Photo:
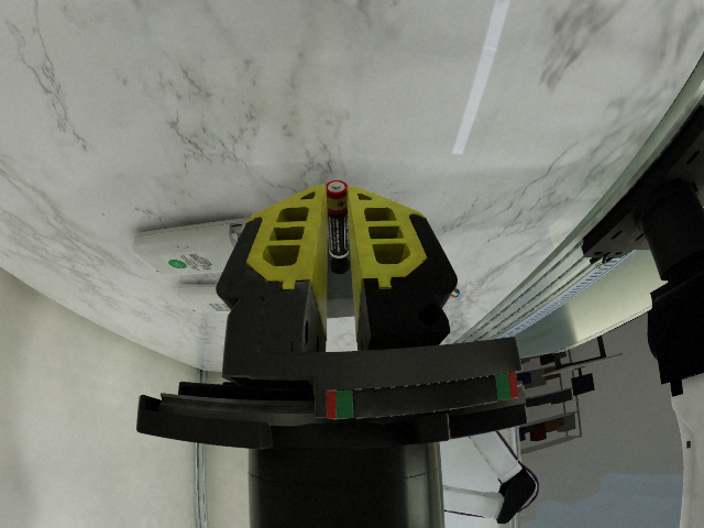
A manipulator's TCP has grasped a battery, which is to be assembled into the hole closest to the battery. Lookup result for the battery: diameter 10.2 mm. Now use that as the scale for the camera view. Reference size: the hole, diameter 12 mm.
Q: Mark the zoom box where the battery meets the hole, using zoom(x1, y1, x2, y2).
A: zoom(270, 190, 390, 310)
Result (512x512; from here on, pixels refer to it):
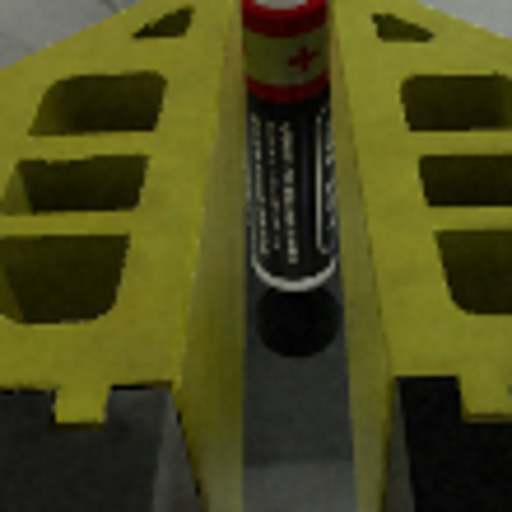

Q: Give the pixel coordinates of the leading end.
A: [295, 262]

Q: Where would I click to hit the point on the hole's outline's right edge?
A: [341, 314]

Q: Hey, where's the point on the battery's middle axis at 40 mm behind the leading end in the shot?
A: [283, 11]

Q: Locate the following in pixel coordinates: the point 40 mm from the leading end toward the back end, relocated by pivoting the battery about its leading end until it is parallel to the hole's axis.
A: [280, 63]

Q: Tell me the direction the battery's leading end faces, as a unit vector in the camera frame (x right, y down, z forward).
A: [0.00, 0.60, 0.80]

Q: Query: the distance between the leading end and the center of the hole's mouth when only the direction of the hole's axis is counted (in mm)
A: 18.8 mm

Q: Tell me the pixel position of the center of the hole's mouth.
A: [297, 318]

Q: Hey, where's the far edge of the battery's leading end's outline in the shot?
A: [292, 231]

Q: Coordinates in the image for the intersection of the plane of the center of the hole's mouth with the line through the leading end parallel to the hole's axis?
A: [300, 330]

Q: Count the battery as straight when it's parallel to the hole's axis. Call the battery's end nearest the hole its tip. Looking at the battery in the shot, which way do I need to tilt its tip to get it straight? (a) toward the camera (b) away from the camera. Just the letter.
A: b

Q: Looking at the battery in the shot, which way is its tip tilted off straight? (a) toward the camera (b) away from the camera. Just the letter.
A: a

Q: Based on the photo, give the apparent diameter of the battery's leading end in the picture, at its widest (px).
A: 82 px

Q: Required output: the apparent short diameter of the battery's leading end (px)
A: 64 px

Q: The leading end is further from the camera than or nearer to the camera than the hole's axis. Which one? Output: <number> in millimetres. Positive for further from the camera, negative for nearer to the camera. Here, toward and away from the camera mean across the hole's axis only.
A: -1.9

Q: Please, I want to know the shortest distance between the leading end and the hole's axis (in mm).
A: 2.0 mm
